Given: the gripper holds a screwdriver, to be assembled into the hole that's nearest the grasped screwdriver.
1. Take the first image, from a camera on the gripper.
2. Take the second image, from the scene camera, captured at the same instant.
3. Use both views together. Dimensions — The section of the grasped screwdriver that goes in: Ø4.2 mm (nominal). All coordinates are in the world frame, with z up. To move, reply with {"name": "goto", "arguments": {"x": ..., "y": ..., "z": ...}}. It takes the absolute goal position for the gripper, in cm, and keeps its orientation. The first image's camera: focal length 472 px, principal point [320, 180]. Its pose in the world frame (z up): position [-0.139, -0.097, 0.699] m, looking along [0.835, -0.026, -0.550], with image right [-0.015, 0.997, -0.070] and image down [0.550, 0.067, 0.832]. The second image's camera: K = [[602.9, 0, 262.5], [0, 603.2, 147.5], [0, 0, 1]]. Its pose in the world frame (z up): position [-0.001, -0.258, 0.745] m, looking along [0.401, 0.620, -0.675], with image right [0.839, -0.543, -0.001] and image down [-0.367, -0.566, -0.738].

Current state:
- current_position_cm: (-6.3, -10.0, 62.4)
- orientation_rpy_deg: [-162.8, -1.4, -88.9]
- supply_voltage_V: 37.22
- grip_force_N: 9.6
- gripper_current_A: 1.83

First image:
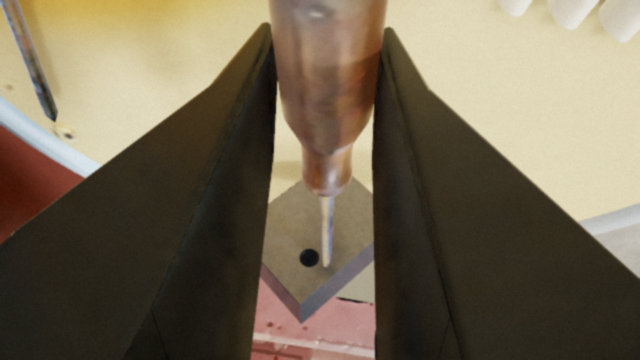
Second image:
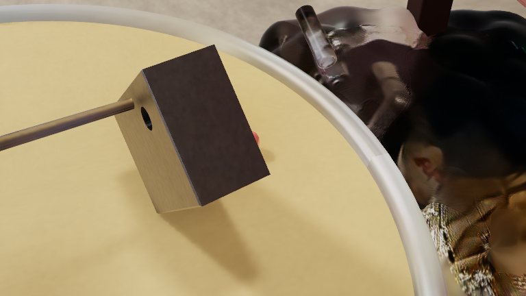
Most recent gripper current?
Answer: 1.83 A
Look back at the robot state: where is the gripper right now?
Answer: (-6.3, -10.0, 62.4)
